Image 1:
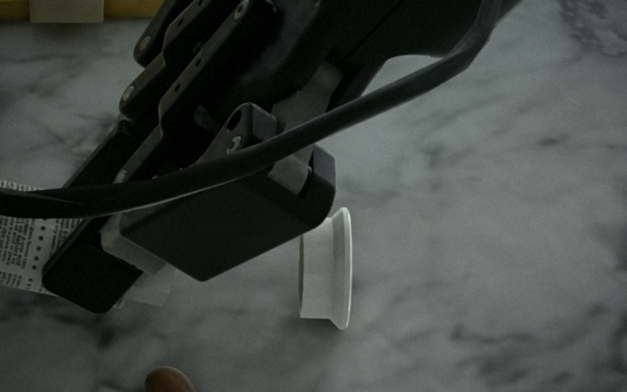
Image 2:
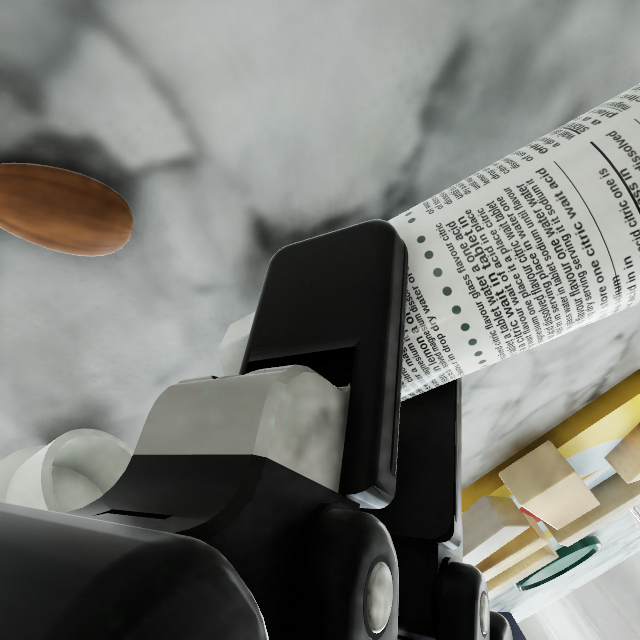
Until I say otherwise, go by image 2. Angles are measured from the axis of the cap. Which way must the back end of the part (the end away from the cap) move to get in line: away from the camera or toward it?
Away from the camera
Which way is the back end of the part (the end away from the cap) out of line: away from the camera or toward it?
Toward it
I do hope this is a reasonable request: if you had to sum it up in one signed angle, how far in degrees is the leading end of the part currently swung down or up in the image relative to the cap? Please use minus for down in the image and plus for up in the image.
+10°
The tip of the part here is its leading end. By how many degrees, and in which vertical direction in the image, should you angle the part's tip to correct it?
10° down
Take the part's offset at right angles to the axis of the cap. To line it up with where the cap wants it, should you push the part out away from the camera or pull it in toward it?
Pull in
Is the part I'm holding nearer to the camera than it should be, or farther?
It's farther than it should be.
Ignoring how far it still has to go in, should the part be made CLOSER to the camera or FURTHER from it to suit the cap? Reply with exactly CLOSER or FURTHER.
CLOSER
